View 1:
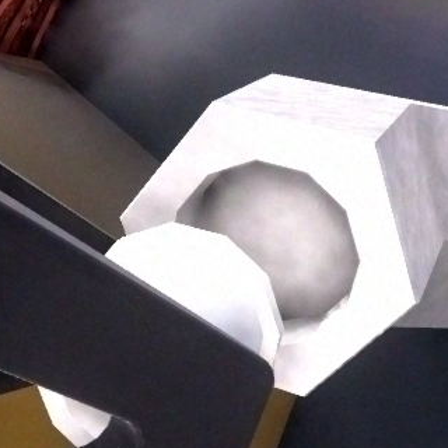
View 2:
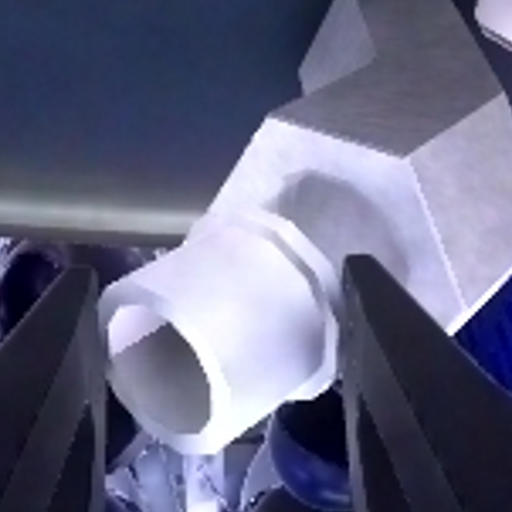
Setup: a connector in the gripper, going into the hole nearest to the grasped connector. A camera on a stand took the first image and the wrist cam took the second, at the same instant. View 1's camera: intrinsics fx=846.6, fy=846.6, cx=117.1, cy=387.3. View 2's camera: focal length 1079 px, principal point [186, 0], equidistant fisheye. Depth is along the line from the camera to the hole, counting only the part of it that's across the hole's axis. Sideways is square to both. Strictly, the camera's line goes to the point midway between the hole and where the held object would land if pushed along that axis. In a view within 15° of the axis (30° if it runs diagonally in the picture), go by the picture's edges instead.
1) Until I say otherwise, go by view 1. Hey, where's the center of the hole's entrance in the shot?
[259, 258]
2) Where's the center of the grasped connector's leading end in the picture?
[180, 325]
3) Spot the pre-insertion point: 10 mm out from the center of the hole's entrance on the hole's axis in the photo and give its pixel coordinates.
[235, 284]
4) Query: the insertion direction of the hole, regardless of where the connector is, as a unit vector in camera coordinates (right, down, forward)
[0.42, -0.43, 0.80]
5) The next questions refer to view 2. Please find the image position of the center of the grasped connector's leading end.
[268, 300]
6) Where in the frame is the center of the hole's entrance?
[325, 260]
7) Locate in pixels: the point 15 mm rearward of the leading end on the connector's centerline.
[173, 361]
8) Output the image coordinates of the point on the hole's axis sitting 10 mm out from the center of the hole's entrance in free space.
[278, 292]
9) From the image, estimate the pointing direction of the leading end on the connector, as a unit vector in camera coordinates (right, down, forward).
[0.70, -0.25, 0.67]
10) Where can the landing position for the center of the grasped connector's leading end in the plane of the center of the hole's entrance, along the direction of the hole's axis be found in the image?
[351, 243]
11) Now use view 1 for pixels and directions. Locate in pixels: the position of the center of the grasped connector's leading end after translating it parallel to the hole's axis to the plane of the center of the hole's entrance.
[227, 277]
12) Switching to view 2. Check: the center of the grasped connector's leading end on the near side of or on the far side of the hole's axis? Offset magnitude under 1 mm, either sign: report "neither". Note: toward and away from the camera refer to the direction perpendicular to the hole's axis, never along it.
near side
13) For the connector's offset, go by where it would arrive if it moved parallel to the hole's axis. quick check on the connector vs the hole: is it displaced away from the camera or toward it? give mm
toward the camera, 5 mm
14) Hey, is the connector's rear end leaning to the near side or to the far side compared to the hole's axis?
far side
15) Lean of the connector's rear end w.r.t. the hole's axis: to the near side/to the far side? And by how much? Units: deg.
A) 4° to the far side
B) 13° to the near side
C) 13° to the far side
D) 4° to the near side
A
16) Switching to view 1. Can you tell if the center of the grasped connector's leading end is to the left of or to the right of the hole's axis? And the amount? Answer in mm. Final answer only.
left, 4 mm
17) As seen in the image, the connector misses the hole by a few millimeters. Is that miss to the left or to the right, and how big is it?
To the left, 4 mm
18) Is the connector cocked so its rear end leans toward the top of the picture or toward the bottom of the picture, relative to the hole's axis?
up
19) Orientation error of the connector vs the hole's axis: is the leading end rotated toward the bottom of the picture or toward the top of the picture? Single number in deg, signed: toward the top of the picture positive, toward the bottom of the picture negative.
-2
